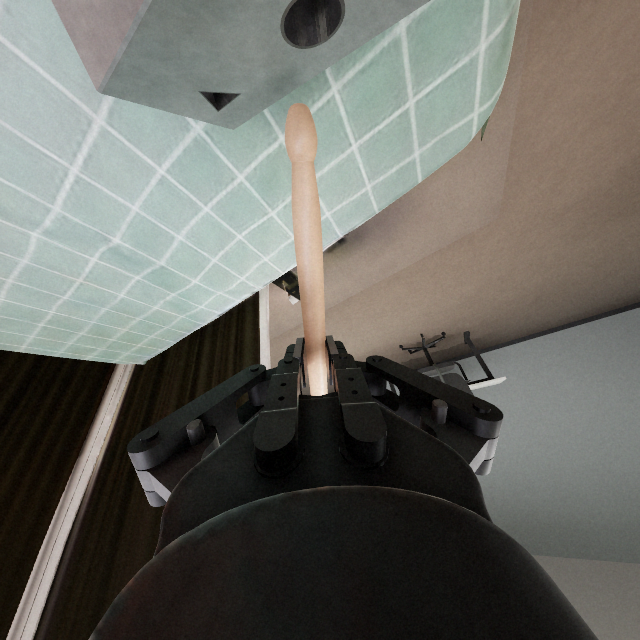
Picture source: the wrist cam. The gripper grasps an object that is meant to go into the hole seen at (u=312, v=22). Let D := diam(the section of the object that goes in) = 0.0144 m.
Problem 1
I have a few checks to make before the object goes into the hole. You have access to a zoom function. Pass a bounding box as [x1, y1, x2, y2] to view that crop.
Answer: [150, 0, 470, 320]
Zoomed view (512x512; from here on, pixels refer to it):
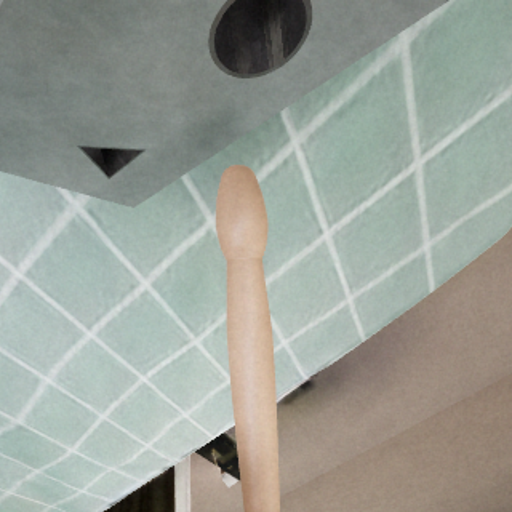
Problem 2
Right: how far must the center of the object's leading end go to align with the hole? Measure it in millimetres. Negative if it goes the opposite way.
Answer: 9.0
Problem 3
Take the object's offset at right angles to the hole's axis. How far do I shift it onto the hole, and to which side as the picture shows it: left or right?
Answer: 9.0 mm to the right
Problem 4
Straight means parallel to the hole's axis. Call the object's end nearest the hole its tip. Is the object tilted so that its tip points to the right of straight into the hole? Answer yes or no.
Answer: yes
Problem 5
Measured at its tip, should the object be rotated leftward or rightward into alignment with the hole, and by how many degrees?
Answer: Leftward, 8°
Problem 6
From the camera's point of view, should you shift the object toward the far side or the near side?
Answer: The near side
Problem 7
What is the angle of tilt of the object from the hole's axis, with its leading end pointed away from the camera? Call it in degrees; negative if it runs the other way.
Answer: -5
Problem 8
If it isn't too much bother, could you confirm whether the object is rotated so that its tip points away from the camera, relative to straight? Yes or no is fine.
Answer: No
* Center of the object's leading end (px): [237, 168]
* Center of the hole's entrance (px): [260, 35]
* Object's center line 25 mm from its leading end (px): [246, 288]
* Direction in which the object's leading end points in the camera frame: [-0.04, -0.84, -0.55]
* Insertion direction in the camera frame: [-0.19, -0.87, -0.46]
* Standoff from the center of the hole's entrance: 9.6 mm
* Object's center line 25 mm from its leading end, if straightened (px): [258, 285]
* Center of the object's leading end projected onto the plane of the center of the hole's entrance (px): [228, 113]
